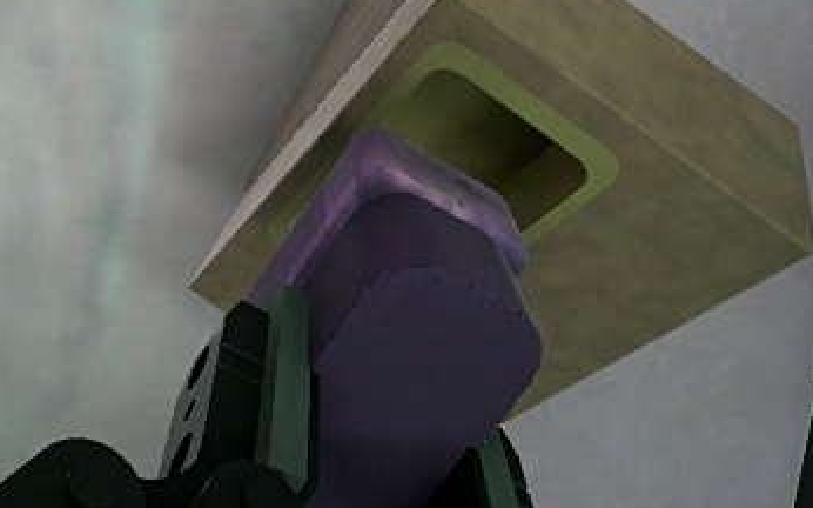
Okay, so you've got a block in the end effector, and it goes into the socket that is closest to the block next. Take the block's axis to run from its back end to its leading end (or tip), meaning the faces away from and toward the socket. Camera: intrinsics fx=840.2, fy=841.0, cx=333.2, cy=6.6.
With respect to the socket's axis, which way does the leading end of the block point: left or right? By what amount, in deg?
left, 17 degrees

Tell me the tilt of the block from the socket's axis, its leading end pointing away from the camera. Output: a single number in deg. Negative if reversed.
24

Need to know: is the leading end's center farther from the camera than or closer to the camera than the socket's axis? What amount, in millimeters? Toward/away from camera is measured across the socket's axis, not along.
farther, 2.4 mm

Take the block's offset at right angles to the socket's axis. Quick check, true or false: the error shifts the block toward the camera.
False
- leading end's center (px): x=347, y=292
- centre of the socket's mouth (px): x=422, y=205
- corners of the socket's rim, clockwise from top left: x=440, y=59, x=599, y=173, x=407, y=320, x=281, y=230
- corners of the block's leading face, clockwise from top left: x=366, y=114, x=513, y=199, x=329, y=451, x=186, y=380
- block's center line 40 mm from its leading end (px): x=366, y=457
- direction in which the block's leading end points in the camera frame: [-0.05, -0.25, 0.97]
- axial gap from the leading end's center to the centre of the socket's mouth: 25.1 mm
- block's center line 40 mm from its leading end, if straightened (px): x=258, y=502
